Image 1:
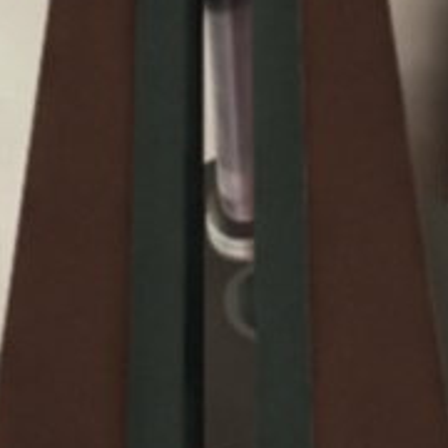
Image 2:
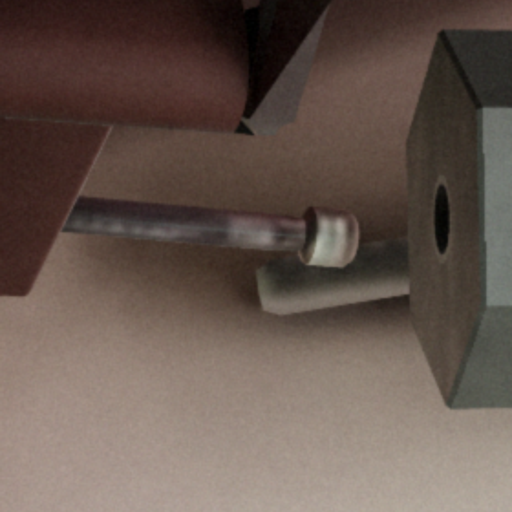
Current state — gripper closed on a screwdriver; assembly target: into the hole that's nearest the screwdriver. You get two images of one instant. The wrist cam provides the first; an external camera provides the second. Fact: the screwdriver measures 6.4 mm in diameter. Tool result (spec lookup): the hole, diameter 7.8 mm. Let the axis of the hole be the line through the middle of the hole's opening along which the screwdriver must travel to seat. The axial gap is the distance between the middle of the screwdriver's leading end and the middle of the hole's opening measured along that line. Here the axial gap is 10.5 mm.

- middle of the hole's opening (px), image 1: [275, 299]
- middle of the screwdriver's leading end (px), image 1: [244, 233]
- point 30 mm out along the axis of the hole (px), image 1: [270, 88]
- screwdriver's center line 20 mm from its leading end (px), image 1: [237, 119]
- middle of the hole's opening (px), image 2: [441, 219]
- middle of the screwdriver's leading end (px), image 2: [351, 239]
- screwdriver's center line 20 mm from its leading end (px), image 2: [174, 223]
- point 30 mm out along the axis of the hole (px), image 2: [170, 220]
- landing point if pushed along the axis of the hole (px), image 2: [444, 238]
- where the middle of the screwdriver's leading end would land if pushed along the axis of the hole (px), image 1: [247, 301]
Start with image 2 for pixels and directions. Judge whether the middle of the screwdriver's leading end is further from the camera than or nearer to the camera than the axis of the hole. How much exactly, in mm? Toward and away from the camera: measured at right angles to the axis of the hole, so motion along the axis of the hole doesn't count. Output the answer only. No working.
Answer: 1.5 mm nearer
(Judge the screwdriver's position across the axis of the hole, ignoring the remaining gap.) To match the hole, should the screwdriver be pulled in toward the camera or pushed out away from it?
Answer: Pushed out
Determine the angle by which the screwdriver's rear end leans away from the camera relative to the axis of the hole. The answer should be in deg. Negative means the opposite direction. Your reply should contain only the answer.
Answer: -8
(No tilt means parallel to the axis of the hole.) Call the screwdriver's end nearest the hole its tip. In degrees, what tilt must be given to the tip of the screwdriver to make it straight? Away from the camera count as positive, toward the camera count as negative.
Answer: -8°
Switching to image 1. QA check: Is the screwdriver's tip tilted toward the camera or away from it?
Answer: The tip is tilted 9° away from the camera.
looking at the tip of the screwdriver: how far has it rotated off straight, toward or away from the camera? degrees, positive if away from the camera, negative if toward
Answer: +9°
